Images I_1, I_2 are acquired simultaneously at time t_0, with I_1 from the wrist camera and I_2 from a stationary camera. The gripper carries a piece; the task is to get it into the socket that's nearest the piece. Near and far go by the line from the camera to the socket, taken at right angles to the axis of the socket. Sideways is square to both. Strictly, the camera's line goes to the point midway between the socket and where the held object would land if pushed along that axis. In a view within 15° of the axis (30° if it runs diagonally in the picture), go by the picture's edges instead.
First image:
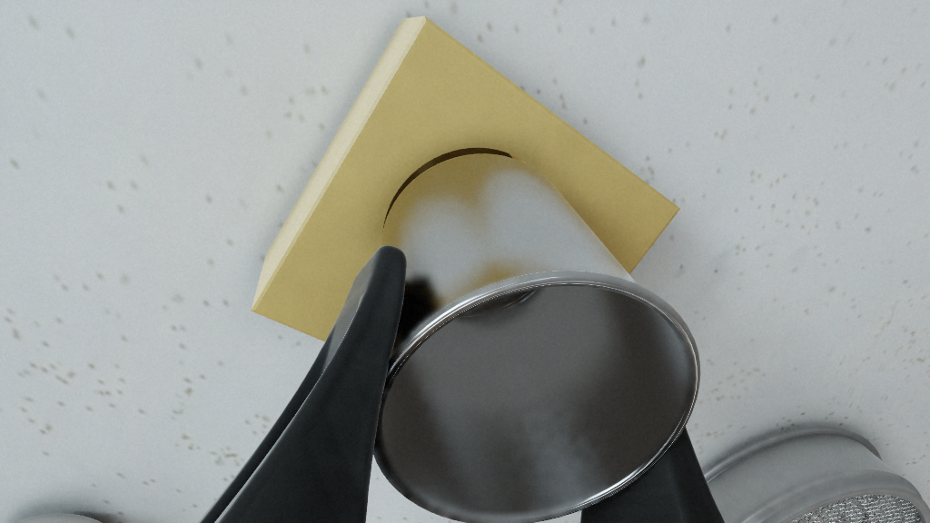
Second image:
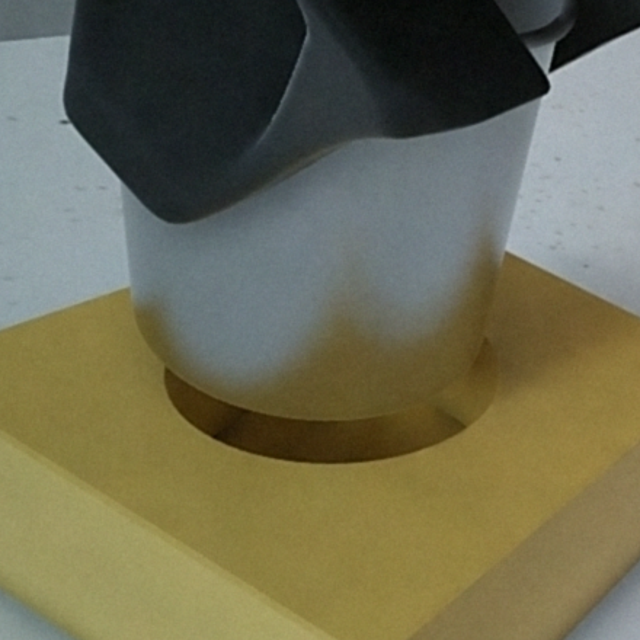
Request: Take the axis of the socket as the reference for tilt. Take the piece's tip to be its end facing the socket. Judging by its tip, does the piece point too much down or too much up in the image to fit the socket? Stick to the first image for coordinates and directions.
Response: up
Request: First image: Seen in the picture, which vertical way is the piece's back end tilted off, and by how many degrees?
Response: Down, 6°
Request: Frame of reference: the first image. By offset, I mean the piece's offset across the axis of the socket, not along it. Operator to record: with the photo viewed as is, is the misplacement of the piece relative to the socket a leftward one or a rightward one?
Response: Leftward
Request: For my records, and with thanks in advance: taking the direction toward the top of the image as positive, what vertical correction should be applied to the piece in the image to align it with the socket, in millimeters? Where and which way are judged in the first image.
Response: -3.6 mm
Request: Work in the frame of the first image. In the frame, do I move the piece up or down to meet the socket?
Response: down
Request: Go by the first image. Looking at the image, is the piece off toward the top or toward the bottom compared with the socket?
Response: It's off toward the top of the image.
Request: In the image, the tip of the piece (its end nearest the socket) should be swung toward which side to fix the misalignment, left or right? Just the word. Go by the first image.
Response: left
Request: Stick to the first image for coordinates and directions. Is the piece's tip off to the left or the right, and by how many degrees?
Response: The right, 5°
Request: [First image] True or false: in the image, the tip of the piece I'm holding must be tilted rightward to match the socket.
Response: False
